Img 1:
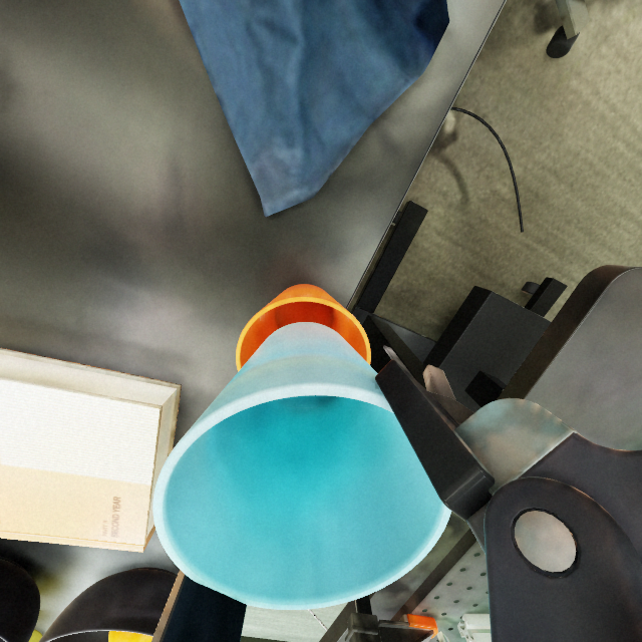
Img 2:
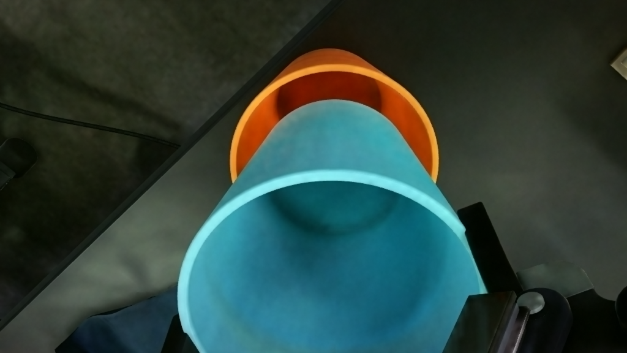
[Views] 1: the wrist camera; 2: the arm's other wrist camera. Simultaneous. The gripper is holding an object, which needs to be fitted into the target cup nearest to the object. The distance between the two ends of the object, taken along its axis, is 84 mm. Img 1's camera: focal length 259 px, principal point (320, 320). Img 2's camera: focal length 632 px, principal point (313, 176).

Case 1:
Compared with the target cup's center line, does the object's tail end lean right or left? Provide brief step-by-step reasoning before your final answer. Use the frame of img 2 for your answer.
Leading end at (334, 169)
50 mm back along its center line: (333, 241)
If it were straight, that would be at (339, 234)
The difference has a component of 6.9 px left
At about 3.35 px/mm, that's 6.9 / 3.35 = 2.1 mm
Its tail end leans asin(2.1 / 50) = 2° that way, so its leading end points right
Final answer: left
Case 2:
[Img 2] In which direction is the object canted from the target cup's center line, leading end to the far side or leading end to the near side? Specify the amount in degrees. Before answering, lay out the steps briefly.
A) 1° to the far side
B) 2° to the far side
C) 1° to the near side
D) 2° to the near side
If it were straight, the object would be seen about 23° from end-on
It's seen about 25° from end-on
Its tail end leans 25 - 23 = 2° to the far side, so its leading end points to the near side
Final answer: D
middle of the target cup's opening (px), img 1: (304, 362)
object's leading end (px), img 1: (305, 367)
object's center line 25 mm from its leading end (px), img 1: (306, 391)
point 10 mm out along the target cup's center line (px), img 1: (304, 371)
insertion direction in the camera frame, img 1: [-0.06, -0.35, 0.93]
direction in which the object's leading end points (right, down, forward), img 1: [-0.08, -0.30, 0.95]
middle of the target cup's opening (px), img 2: (334, 167)
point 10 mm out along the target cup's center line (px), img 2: (335, 177)
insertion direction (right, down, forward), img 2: [0.00, -0.40, 0.92]
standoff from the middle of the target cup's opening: 4.4 mm
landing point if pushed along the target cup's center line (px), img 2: (334, 164)
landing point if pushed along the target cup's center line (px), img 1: (305, 363)
